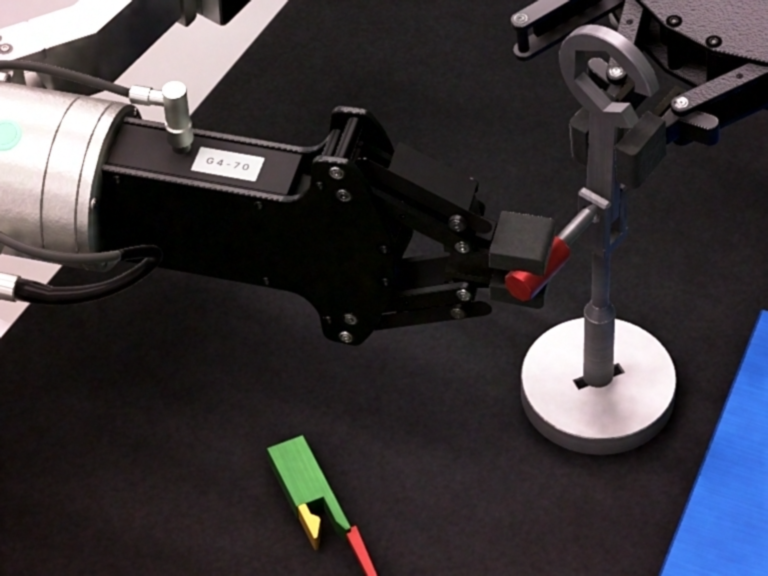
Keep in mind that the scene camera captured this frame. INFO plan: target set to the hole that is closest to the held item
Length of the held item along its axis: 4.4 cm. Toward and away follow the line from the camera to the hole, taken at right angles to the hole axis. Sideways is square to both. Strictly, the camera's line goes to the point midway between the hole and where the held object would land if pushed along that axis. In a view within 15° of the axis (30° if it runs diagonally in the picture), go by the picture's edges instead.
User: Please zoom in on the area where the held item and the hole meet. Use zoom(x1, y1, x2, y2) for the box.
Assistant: zoom(520, 160, 630, 270)
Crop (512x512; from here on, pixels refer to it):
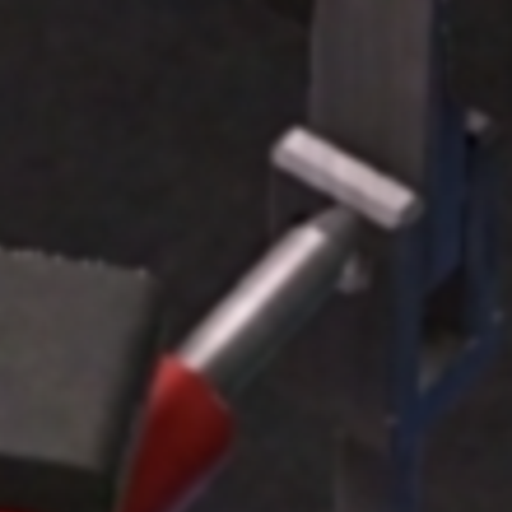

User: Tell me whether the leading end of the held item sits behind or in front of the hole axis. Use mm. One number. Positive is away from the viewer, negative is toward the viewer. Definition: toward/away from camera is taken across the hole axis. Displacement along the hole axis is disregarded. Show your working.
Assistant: Leading end at (350, 219), hole at (331, 250)
Gap along the axis ≈ 2.0 mm
Pushed straight in, it lands at (367, 202)
Its miss has a component of 58.8 px toward the viewer
Scale that way ≈ 7.5 px/mm
Offset = 58.8 / 7.5 = 7.8 mm
Answer: -7.8

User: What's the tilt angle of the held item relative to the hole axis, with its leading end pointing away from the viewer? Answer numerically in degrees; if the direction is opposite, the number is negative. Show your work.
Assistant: Leading end at (350, 219)
20 mm back along its center line: (188, 390)
If it were straight, that would be at (175, 391)
The difference has a component of 9.6 px toward the viewer
At about 7.36 px/mm, that's 9.6 / 7.36 = 1.3 mm
Its tail end leans asin(1.3 / 20) = 4° that way, so its leading end points away from the viewer
Answer: 4
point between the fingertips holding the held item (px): (159, 493)
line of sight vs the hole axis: 58 deg
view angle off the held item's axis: 54 deg
